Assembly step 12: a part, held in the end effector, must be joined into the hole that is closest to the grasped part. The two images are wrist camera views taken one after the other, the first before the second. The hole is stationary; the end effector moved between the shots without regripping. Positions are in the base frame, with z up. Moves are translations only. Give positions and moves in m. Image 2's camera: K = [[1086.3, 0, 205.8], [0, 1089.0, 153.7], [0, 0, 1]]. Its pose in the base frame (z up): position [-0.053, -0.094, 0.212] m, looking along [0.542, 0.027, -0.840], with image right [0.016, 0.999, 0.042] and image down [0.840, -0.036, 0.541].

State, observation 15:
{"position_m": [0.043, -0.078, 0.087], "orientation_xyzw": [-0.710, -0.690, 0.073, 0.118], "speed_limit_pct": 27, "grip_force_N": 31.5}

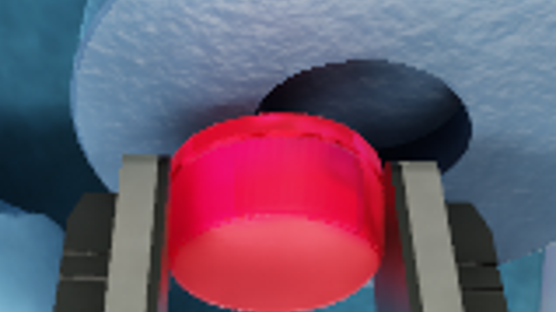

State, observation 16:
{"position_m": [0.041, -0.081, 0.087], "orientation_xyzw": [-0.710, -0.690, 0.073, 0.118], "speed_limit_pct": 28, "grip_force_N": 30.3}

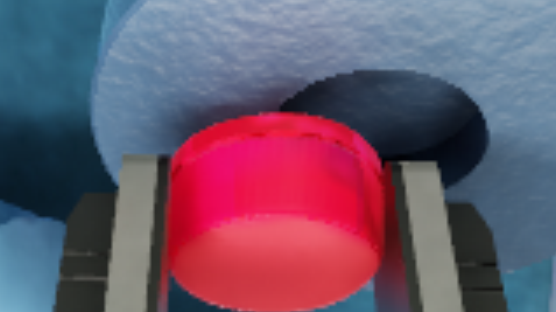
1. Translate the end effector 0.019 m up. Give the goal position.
[0.041, -0.081, 0.106]

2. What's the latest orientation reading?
[-0.710, -0.690, 0.073, 0.118]

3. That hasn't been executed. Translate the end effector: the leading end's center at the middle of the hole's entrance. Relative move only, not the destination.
[-0.002, 0.016, -0.004]
